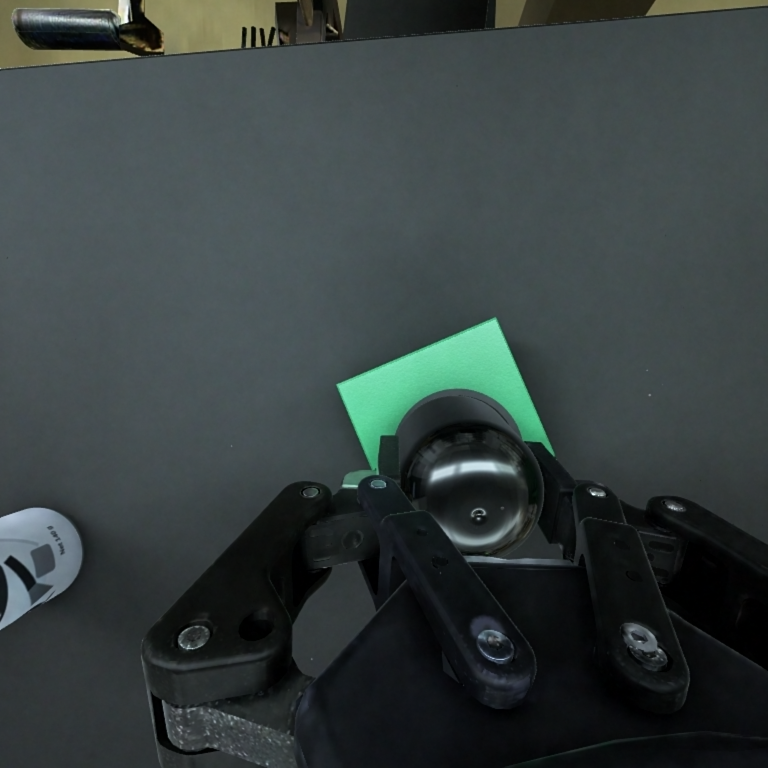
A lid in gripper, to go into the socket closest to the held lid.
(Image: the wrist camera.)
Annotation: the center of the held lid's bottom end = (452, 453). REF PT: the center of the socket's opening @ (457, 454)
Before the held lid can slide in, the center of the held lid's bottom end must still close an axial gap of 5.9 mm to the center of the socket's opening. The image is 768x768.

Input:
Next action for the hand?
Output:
Swing the lid's back end 13° toward the top of the picture, pivoting on its leading end. Shift the lid 3.1 mm to the right and 1.3 mm toward the bottom of the picture. Then slide it straight in.
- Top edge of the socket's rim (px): (457, 395)
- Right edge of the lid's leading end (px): (512, 453)
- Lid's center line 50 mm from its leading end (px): (477, 512)
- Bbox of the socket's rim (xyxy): [399, 395, 516, 512]
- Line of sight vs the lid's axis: 24°
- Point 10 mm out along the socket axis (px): (461, 458)
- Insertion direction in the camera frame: [0.03, 0.01, 1.00]
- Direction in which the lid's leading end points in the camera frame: [0.01, -0.21, 0.98]
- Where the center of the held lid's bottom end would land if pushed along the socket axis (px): (450, 451)
